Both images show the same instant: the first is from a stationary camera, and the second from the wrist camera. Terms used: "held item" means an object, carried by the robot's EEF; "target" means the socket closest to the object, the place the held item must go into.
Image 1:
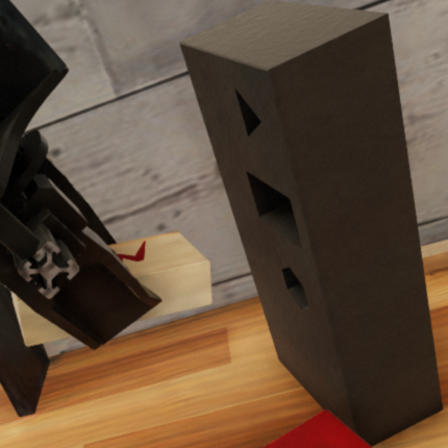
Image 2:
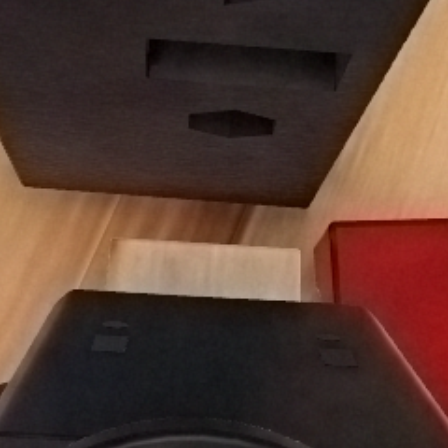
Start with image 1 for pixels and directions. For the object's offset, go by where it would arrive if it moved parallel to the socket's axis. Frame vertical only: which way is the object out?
Toward the bottom
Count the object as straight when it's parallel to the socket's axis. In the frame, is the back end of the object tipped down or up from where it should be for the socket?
up
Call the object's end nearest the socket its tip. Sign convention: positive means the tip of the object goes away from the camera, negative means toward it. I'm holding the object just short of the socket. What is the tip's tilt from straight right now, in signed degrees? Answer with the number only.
8
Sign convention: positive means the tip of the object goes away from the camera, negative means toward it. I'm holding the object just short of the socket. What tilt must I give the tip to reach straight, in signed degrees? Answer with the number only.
-8
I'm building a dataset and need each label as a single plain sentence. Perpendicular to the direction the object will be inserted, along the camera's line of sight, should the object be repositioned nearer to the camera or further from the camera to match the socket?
It should be repositioned nearer to the camera.
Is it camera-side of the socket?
No.
